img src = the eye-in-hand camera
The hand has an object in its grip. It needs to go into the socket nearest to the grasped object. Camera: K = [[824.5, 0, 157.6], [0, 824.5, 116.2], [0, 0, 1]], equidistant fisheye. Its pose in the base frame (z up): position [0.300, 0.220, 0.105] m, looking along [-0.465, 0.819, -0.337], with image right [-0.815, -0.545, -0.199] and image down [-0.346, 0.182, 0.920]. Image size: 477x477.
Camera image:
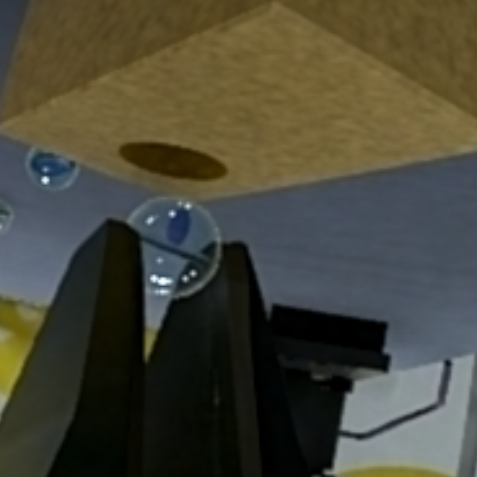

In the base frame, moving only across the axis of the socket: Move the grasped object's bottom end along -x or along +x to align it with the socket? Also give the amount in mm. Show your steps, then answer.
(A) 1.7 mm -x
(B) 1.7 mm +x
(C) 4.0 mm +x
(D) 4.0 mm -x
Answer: Move right ≈ -3.2 mm, along [-0.85, -0.53, 0.00]
Move to the far side ≈ -2.4 mm, along [-0.53, 0.85, 0.00]
x: -3.2 × -0.85 + -2.4 × -0.53 = 4.0 mm
So: C
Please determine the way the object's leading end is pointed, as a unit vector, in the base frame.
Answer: [0.00, -0.31, -0.95]
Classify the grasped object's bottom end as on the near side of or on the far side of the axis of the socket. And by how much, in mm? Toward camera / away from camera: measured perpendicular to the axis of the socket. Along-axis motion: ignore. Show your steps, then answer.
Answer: Leading end at (188, 200), socket at (172, 162)
Gap along the axis ≈ 4.3 mm
Pushed straight in, it lands at (194, 171)
Its miss has a component of 4.9 px to the far side
Scale that way ≈ 2.05 px/mm
Offset = 4.9 / 2.05 = 2.4 mm
So: 2.4 mm to the far side
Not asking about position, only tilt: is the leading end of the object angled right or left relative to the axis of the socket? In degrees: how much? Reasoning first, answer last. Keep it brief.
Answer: Leading end at (188, 200)
10 mm back along its center line: (162, 266)
If it were straight, that would be at (174, 269)
The difference has a component of 12.3 px left
At about 7.24 px/mm, that's 12.3 / 7.24 = 1.7 mm
Its rear end leans asin(1.7 / 10) = 10° that way, so its leading end points right
So: 10 degrees right
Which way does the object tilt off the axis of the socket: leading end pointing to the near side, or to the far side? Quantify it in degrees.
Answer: 15 degrees to the near side
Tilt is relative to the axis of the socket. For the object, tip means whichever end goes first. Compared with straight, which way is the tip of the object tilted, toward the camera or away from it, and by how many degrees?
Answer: Toward the camera, 15°
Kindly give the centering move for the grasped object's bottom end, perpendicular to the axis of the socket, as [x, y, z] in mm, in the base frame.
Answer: [4.0, -0.3, 0.0]
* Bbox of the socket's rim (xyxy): [117, 141, 228, 180]
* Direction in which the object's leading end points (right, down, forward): [0.36, -0.93, 0.07]
